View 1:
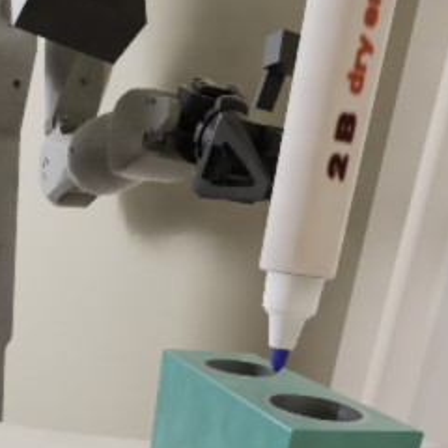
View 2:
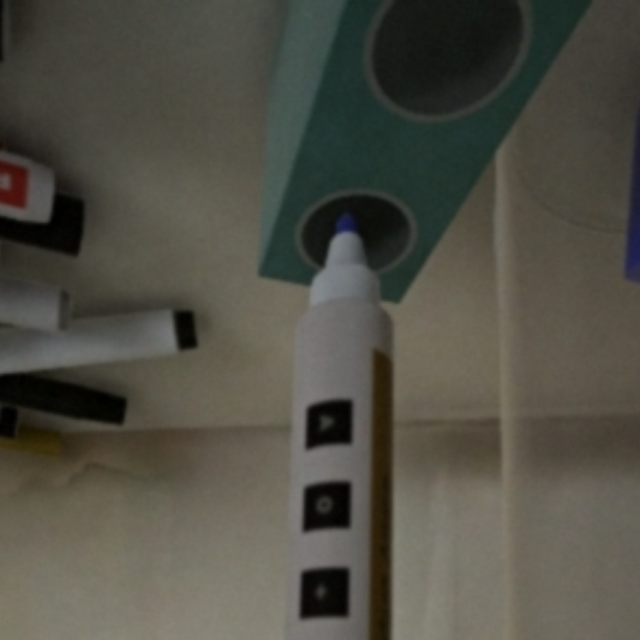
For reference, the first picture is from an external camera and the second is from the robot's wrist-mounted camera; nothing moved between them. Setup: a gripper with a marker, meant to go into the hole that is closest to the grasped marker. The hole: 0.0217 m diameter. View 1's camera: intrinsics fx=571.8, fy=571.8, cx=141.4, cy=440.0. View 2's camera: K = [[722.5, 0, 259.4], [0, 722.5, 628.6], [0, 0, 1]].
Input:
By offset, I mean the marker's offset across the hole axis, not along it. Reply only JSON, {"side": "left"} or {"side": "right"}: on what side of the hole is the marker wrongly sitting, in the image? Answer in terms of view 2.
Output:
{"side": "left"}
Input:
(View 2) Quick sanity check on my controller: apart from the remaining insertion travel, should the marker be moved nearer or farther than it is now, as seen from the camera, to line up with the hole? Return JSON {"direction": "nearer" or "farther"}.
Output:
{"direction": "farther"}
